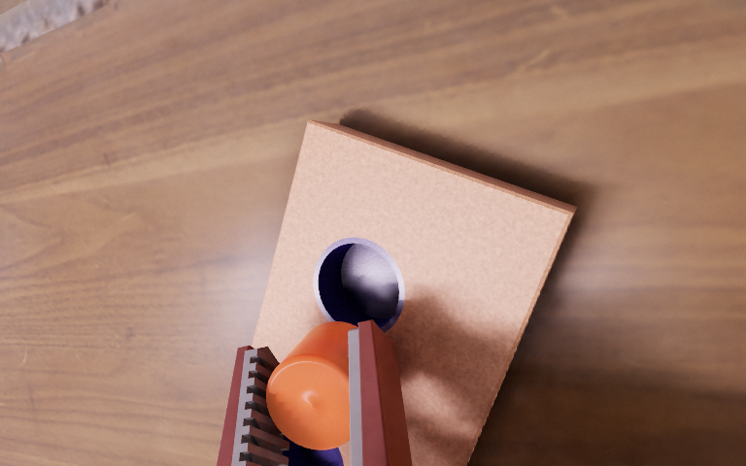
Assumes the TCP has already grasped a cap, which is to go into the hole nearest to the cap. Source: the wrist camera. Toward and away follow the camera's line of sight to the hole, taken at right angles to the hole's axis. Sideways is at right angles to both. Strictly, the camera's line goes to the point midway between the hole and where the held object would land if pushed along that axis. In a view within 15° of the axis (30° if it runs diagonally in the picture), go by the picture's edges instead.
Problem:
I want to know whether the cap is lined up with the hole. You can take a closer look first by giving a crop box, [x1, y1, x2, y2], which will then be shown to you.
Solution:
[160, 90, 530, 460]
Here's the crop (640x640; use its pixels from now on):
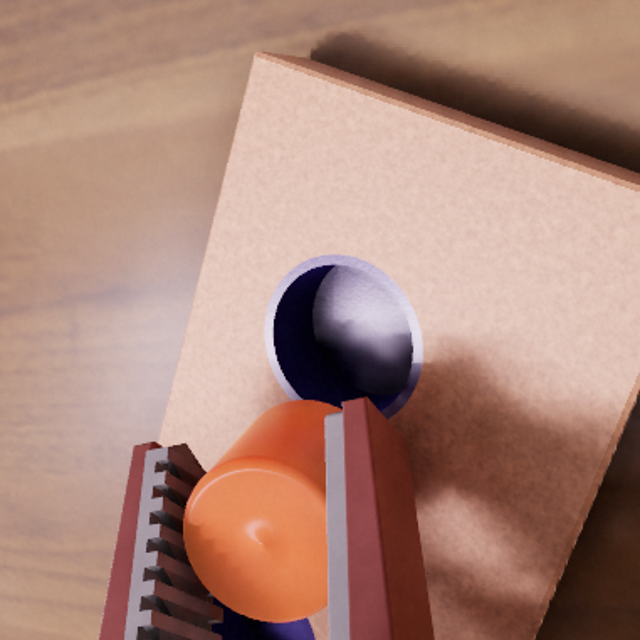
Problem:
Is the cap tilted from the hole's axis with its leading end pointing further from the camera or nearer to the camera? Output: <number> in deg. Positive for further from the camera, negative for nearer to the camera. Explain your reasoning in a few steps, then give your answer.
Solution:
Leading end at (311, 473)
20 mm back along its center line: (273, 528)
If it were straight, that would be at (247, 521)
The difference has a component of 16.0 px nearer to the camera
At about 5.03 px/mm, that's 16.0 / 5.03 = 3.2 mm
Its back end leans asin(3.2 / 20) = 9° that way, so its leading end points further from the camera
=> 9
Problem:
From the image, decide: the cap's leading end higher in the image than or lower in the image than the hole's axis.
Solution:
lower
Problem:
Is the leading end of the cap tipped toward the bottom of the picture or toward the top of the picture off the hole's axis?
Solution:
up
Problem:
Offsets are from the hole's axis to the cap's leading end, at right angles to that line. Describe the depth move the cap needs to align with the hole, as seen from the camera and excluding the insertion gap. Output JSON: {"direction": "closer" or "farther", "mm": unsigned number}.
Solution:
{"direction": "closer", "mm": 16.1}
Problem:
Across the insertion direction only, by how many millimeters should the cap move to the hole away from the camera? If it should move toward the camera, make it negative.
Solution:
-16.1 mm
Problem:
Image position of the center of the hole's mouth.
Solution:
(340, 342)
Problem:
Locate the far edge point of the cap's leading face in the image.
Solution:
(254, 509)
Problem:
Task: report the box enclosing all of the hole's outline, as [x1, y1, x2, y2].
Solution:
[272, 264, 412, 418]
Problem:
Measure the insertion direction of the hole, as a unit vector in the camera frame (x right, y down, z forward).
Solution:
[0.43, -0.13, 0.89]
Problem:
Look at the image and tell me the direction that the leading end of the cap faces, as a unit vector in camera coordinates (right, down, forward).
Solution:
[0.22, -0.17, 0.96]
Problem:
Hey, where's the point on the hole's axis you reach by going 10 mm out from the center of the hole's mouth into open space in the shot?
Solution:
(312, 356)
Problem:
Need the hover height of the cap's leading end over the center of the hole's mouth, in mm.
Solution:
5.1
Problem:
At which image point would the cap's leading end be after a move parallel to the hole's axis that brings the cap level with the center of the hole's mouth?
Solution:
(325, 462)
